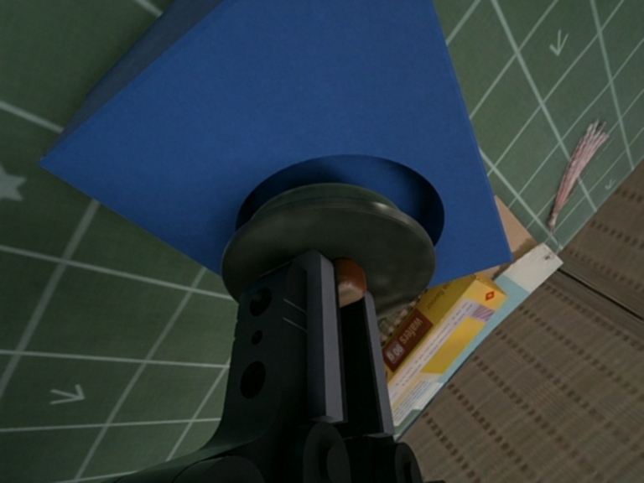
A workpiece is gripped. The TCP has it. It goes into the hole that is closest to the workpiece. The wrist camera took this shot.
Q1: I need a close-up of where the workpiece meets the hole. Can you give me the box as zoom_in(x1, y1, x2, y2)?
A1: zoom_in(200, 0, 580, 380)
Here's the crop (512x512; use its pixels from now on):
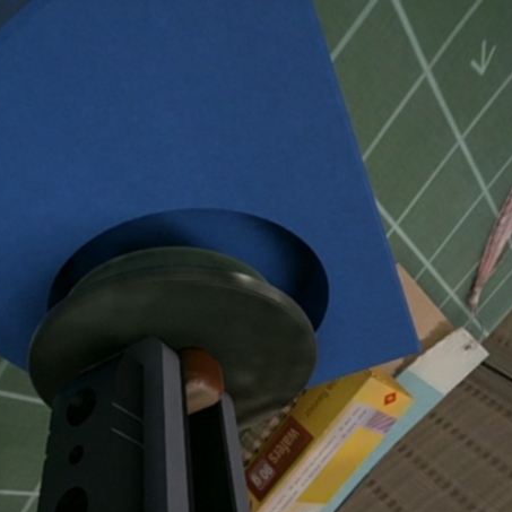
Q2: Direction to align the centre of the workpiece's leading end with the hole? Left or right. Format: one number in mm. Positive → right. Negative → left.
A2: 4
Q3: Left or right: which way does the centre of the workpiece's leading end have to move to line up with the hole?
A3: Right
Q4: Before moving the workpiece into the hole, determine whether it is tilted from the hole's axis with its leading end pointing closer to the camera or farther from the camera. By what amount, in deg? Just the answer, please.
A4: 0°
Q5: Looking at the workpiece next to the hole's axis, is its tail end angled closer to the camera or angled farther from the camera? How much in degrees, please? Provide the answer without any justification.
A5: 0°
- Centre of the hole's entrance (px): (187,322)
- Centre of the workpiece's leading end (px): (170,328)
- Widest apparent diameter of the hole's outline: 282 px
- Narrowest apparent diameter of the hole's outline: 183 px
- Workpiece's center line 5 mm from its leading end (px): (171,345)
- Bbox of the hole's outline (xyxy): [47, 208, 329, 393]
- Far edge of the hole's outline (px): (191,393)
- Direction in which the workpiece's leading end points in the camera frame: [-0.04, -0.77, 0.64]
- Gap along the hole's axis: 1 mm
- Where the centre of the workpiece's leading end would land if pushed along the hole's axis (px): (169,323)
